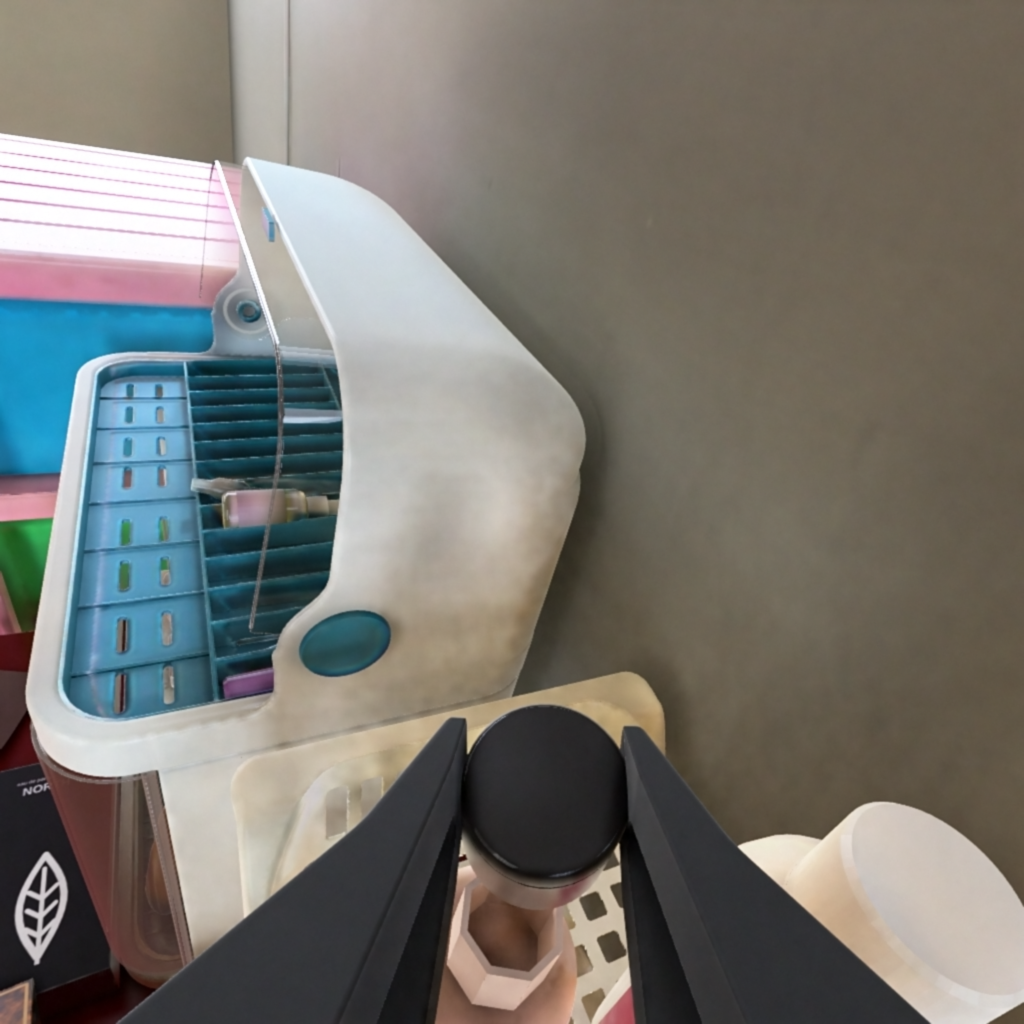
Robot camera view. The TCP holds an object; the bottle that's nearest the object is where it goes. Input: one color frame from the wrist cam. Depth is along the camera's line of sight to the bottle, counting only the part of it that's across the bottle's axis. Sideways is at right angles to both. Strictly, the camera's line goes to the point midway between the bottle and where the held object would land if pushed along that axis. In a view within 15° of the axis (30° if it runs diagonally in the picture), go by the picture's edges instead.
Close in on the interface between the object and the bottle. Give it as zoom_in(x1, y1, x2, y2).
zoom_in(350, 614, 760, 1024)
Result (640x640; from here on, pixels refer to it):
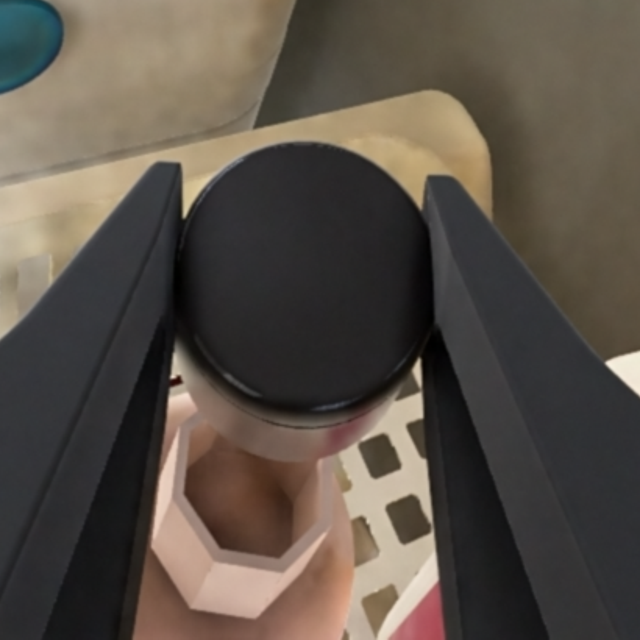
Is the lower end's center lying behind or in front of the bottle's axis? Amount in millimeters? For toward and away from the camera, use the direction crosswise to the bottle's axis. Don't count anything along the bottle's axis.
behind, 2.5 mm
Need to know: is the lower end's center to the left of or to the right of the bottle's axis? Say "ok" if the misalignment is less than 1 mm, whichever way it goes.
left
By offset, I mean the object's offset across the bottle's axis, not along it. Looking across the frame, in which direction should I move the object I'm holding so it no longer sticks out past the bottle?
To the right.
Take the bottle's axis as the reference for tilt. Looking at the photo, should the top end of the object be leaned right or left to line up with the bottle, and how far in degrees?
Right, 5°
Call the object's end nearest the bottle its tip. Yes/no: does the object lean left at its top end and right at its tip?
yes
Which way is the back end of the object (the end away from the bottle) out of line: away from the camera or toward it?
Toward it
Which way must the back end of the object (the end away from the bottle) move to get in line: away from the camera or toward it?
Away from the camera
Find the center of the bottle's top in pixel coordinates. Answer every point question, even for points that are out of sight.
(254, 473)
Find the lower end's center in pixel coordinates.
(291, 325)
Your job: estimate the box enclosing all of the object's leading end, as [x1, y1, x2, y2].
[173, 208, 409, 461]
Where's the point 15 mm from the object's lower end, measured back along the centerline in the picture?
(295, 280)
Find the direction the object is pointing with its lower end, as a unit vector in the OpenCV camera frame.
[0.01, 0.66, 0.75]
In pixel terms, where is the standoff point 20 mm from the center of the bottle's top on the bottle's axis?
(292, 399)
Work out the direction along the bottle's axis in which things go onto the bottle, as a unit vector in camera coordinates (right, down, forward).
[-0.21, 0.79, 0.58]
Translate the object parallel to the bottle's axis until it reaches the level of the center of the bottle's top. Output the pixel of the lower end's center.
(239, 438)
